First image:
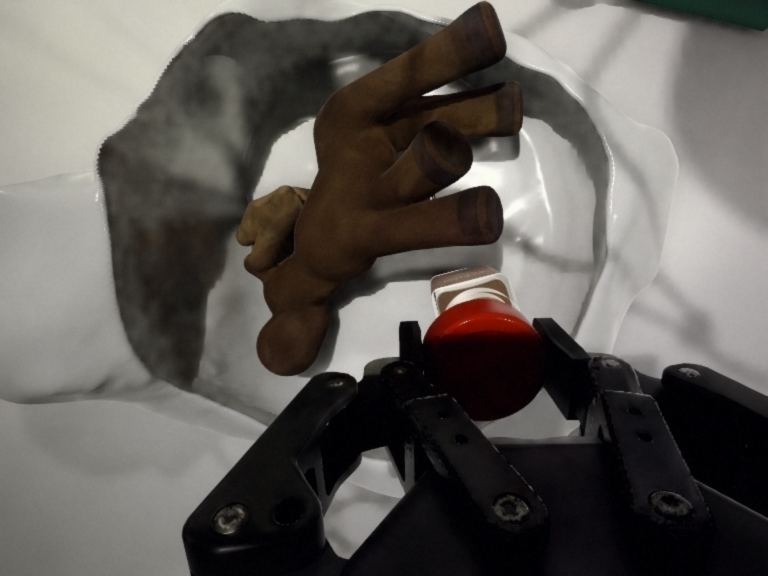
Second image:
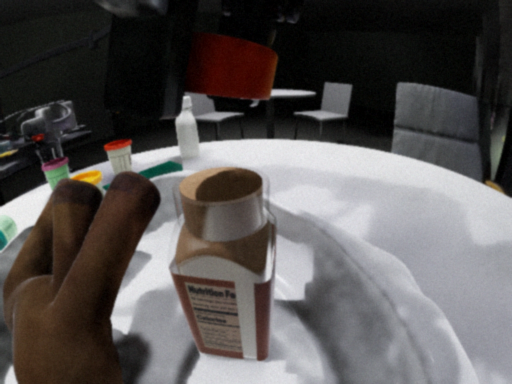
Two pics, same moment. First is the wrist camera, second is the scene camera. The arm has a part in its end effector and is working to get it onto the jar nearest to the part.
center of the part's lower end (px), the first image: (478, 351)
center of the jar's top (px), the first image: (484, 331)
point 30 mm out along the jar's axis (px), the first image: (494, 347)
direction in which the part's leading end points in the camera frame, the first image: [0.02, -0.31, 0.95]
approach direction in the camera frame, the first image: [0.11, -0.12, 0.99]
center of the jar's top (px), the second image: (220, 181)
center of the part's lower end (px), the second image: (202, 88)
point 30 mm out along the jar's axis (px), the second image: (214, 102)
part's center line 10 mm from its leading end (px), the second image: (207, 58)
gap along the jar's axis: 36 mm
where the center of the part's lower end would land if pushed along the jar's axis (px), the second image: (211, 188)
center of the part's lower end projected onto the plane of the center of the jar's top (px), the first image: (469, 331)

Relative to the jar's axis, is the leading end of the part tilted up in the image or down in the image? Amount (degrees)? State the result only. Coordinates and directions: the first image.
11.2 degrees up

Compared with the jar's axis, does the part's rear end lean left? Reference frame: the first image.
no

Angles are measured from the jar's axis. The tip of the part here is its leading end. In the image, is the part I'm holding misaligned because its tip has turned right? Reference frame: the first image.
No

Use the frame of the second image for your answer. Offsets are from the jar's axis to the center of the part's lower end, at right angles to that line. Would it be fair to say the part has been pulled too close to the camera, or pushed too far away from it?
pulled

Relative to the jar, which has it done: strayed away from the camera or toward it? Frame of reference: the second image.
toward
